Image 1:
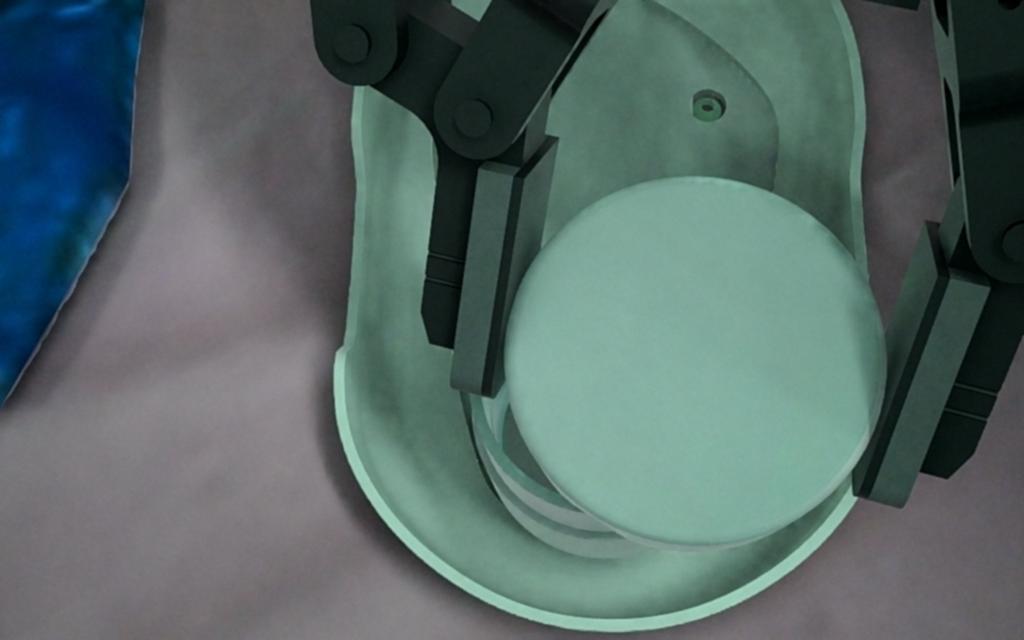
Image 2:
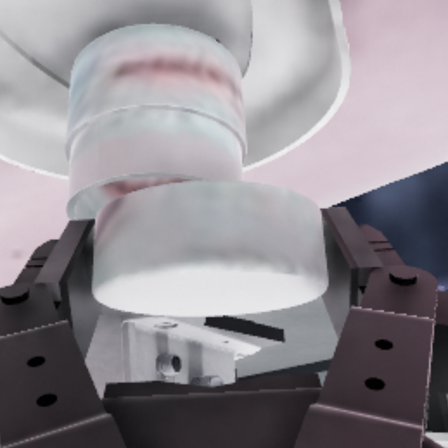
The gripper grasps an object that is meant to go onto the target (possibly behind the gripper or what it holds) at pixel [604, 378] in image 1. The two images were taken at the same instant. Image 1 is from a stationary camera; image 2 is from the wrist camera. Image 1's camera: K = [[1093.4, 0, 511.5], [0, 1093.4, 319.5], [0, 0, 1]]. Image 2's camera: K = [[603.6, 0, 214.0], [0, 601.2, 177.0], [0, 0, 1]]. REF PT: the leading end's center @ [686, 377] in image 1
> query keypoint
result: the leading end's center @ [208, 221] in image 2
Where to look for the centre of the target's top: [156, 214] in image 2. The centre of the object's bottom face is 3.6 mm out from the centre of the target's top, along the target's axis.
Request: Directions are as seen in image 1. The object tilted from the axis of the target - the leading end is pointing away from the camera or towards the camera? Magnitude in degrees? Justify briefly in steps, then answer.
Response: Leading end at [686, 377]
10 mm back along its center line: [689, 363]
If it were straight, that would be at [691, 359]
The difference has a component of 5.1 px towards the camera
At about 6.21 px/mm, that's 5.1 / 6.21 = 0.8 mm
Its tail end leans asin(0.8 / 10) = 5° that way, so its leading end points away from the camera
Answer: away, 5°
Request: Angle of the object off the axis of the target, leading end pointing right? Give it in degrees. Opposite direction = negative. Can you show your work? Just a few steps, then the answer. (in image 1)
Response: Leading end at [686, 377]
10 mm back along its center line: [689, 363]
If it were straight, that would be at [691, 359]
The difference has a component of 1.4 px left
At about 6.6 px/mm, that's 1.4 / 6.6 = 0.2 mm
Its tail end leans asin(0.2 / 10) = 1° that way, so its leading end points right
Answer: 1
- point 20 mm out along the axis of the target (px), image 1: [604, 340]
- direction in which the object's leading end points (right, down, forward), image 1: [0.11, 0.26, 0.96]
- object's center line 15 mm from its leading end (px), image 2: [210, 280]
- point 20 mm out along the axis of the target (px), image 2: [156, 290]
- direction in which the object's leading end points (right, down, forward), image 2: [-0.03, -0.92, 0.38]
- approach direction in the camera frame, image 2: [-0.04, -0.89, 0.46]
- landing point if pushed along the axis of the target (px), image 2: [208, 208]
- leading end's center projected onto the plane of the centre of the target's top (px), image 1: [685, 383]
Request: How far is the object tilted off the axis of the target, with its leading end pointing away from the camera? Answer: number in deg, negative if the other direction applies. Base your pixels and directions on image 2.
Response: -5
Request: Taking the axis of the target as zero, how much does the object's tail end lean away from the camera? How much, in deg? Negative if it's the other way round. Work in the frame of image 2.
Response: 5
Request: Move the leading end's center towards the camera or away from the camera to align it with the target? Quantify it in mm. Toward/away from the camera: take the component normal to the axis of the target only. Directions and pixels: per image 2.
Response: away, 3.3 mm
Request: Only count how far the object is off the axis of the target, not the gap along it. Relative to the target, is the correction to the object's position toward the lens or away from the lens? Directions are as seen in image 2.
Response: Away from the lens
